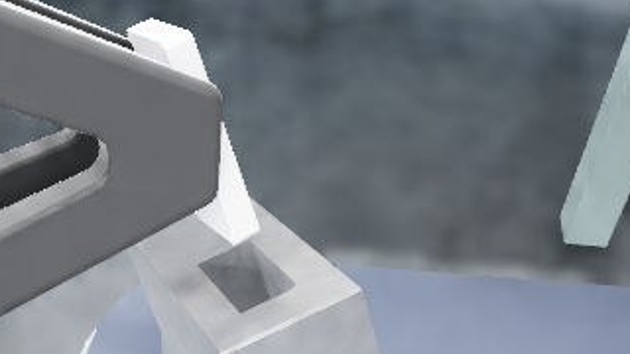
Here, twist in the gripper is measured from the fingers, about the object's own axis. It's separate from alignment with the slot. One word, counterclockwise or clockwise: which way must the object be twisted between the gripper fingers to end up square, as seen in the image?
clockwise

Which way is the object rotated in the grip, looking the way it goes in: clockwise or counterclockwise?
counterclockwise

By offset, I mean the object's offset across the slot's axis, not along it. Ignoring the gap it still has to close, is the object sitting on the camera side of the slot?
Yes

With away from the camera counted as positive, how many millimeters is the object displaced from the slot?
-1.8 mm

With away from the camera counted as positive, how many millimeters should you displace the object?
1.8 mm

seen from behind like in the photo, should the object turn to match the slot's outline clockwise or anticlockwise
clockwise

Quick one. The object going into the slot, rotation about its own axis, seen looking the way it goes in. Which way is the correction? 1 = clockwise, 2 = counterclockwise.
1

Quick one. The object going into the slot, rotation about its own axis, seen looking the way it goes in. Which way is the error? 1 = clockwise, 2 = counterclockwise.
2
